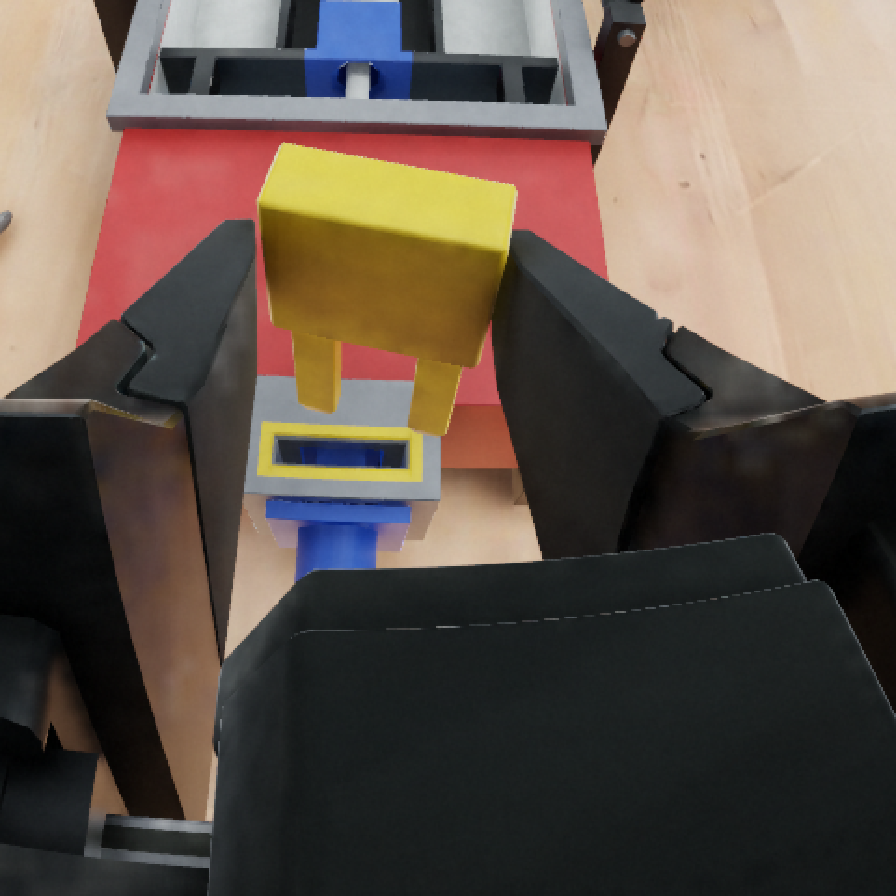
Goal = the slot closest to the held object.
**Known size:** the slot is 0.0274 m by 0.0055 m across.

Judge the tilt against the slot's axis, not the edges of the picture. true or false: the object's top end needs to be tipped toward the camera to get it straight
true
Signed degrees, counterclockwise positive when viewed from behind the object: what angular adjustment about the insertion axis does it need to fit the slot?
+12
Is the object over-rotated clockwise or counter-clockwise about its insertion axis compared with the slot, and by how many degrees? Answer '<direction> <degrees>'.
clockwise 12
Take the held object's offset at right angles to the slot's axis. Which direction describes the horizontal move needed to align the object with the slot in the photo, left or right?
Left
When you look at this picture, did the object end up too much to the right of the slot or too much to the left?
right
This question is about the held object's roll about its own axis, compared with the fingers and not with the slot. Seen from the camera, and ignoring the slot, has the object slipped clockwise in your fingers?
Yes
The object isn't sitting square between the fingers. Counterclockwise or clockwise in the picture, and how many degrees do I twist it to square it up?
Counterclockwise, 15°
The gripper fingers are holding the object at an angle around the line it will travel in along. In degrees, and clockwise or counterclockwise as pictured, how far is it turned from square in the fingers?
15 degrees, clockwise
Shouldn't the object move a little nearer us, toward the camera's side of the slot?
No
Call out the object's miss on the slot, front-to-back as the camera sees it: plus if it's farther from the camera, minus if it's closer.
-3 mm
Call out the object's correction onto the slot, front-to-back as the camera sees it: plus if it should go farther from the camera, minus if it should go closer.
+3 mm
